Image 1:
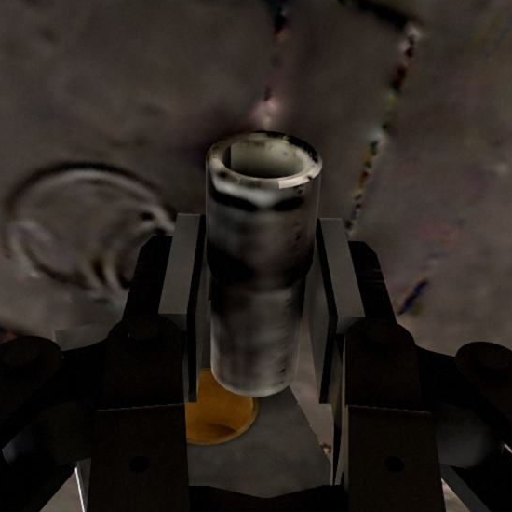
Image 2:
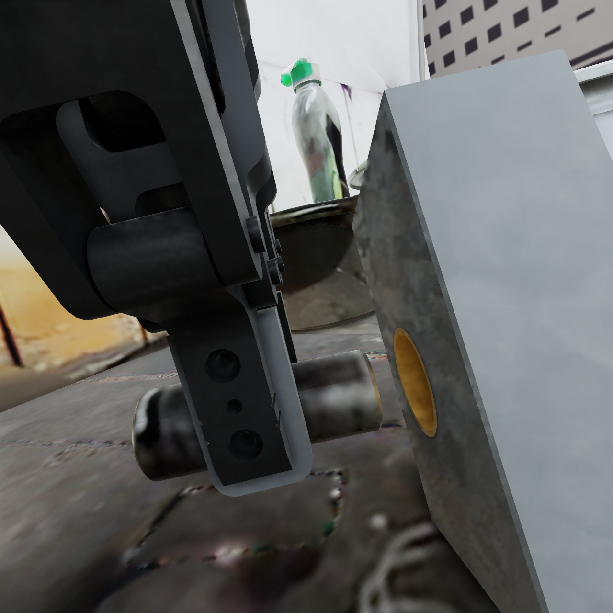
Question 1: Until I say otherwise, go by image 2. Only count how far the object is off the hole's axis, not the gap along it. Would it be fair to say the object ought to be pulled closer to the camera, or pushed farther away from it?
pulled
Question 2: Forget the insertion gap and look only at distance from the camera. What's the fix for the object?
Move it toward the camera.
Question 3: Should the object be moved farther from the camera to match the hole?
No
